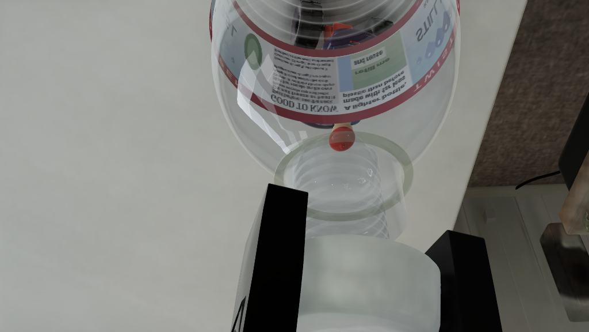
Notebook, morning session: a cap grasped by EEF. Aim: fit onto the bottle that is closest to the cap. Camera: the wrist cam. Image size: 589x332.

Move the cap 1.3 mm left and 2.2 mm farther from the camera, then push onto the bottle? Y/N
No. That move goes the wrong way. Tilt the cap's rear end 8° right and 7° closer to the camera, pivoting on its leading end. Shift the cap 1.3 mm left and 2.2 mm closer to the camera. Then guide it straight on.
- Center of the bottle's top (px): (346, 224)
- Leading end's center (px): (358, 268)
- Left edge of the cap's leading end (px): (280, 263)
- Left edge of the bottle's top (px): (287, 229)
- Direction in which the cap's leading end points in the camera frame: [0.13, -0.83, 0.54]
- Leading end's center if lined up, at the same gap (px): (350, 262)
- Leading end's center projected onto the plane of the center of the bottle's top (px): (354, 230)
